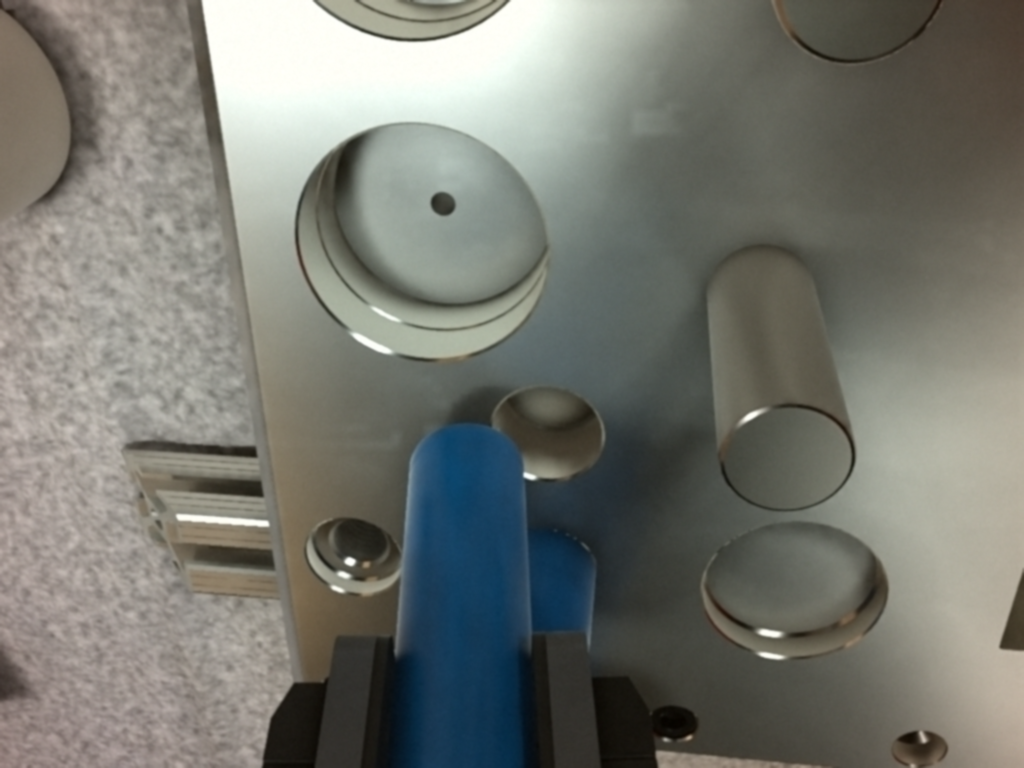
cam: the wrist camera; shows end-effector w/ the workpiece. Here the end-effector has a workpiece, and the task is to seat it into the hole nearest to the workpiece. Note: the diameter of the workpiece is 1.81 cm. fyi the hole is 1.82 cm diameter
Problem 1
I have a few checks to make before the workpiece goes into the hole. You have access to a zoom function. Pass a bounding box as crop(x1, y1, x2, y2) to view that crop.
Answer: crop(160, 188, 740, 768)
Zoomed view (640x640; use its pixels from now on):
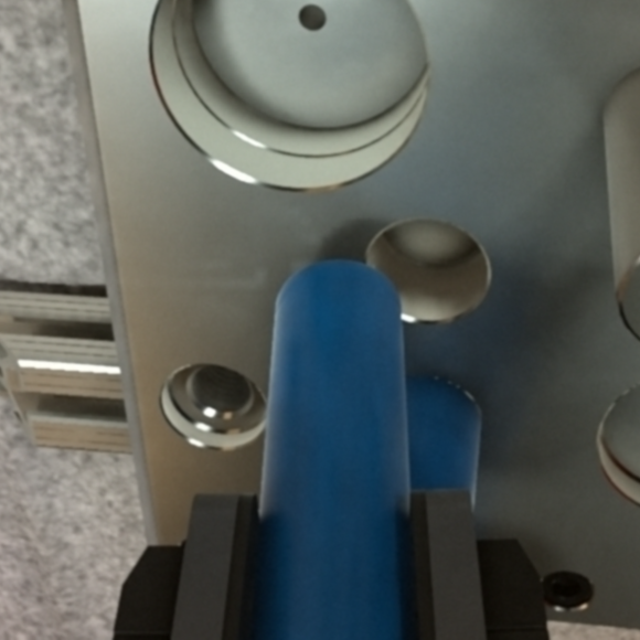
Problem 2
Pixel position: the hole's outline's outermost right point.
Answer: (486, 286)
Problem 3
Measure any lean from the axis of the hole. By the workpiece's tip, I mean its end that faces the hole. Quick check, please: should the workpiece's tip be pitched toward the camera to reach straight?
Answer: No
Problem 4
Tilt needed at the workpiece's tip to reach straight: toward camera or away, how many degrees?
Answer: Away, 4.9°
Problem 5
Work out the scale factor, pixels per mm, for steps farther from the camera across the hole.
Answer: 5.5
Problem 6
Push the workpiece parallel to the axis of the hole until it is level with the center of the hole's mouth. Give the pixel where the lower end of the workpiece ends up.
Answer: (350, 265)
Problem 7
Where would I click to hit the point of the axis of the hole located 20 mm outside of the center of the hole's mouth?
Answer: (411, 353)
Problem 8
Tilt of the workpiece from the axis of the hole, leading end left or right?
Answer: left
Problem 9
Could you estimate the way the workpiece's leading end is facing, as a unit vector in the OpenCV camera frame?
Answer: [-0.02, -0.62, 0.79]
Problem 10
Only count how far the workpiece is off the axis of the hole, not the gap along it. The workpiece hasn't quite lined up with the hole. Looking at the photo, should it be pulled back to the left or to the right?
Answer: It should be pulled back to the right.
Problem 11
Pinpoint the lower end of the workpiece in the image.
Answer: (338, 305)
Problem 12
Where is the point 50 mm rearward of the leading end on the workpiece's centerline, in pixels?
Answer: (334, 607)
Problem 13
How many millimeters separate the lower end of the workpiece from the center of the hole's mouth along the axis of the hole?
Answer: 10 mm
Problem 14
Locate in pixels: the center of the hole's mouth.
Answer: (426, 272)
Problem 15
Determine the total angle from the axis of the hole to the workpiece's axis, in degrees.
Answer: 10.9 deg
